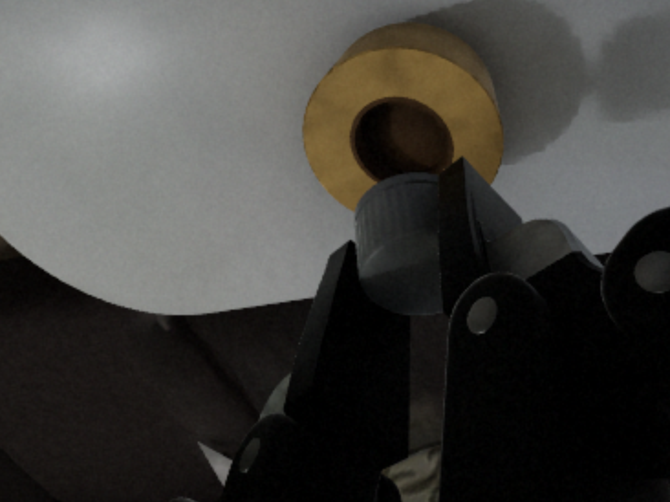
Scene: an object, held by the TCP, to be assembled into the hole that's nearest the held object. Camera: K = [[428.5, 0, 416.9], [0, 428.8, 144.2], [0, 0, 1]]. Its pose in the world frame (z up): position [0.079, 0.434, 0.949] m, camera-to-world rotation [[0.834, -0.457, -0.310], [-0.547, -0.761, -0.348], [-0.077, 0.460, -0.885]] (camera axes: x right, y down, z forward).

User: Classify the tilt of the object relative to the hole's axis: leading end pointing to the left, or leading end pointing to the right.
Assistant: Left
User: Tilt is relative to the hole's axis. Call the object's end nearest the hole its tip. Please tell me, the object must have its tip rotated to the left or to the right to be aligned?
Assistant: To the right.
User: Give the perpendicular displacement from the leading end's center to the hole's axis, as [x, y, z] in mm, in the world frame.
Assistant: [-5.6, 3.9, 0.0]
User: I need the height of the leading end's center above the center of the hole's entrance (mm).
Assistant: 35 mm
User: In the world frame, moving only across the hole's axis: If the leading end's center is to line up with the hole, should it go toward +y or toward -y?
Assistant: +y
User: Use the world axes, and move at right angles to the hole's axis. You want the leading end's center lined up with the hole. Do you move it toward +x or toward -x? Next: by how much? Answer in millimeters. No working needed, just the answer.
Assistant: -x, 6 mm
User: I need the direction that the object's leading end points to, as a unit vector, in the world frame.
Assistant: [-0.09, 0.28, -0.96]
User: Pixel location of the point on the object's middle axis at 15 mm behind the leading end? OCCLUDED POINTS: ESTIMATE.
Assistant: [425, 272]
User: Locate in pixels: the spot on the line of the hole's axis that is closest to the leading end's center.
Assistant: [385, 216]
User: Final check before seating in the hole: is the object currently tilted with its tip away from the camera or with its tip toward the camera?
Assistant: It is tilted with its tip 9° toward the camera.
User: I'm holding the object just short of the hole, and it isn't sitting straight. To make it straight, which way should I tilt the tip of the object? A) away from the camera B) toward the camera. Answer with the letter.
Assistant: A
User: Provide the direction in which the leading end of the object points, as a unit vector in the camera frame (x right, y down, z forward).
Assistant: [-0.16, -0.61, 0.78]
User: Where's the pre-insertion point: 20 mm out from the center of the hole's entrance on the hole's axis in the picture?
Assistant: [393, 181]
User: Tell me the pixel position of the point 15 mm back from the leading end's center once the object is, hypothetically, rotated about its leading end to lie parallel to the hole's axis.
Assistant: [408, 263]
